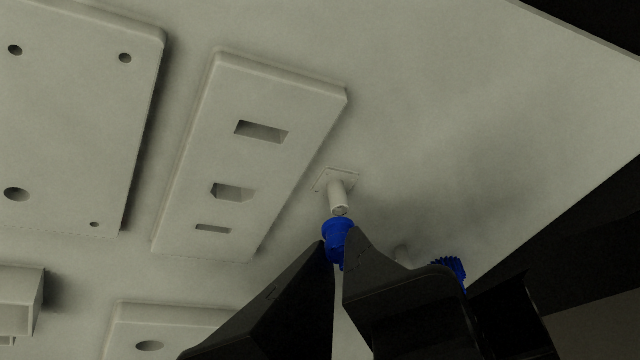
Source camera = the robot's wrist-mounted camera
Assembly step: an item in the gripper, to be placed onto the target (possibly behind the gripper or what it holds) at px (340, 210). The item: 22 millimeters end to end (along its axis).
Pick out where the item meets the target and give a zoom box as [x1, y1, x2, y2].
[280, 190, 400, 310]
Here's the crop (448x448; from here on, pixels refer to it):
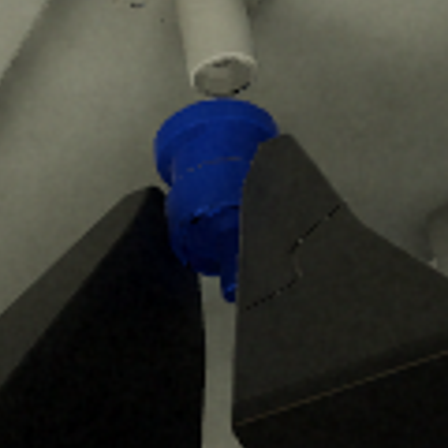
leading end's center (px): (216, 138)
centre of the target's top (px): (225, 77)
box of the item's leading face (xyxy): [153, 95, 278, 179]
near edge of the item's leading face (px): (207, 96)
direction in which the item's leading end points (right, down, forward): [-0.08, -0.68, 0.73]
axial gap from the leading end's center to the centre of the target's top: 8.1 mm
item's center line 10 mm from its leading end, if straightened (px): (230, 212)
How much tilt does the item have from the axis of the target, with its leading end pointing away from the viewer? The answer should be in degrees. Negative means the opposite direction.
+6.9
